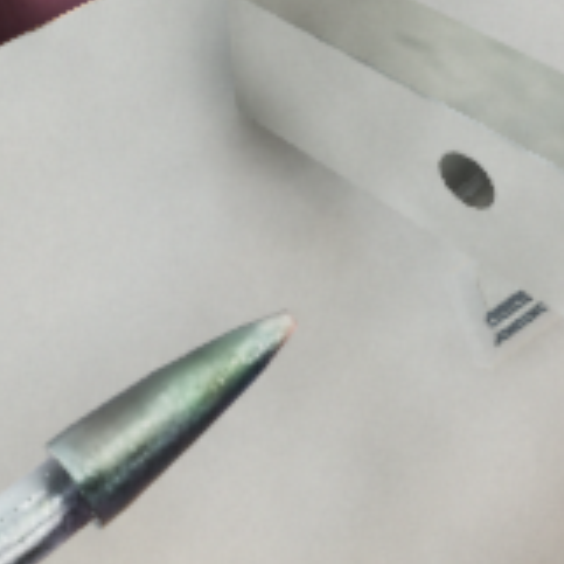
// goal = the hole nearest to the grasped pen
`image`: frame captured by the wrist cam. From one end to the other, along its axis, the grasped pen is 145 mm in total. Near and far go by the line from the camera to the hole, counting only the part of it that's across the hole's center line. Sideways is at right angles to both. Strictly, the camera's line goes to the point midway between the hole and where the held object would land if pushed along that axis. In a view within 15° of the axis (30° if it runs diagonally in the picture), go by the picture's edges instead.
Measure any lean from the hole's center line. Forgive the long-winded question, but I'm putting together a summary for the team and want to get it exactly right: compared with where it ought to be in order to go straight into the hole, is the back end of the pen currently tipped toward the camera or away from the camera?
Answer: Away

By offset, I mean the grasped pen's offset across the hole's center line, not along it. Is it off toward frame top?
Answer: Yes

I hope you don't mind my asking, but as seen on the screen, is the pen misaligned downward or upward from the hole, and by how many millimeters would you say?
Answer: Upward, 0.9 mm
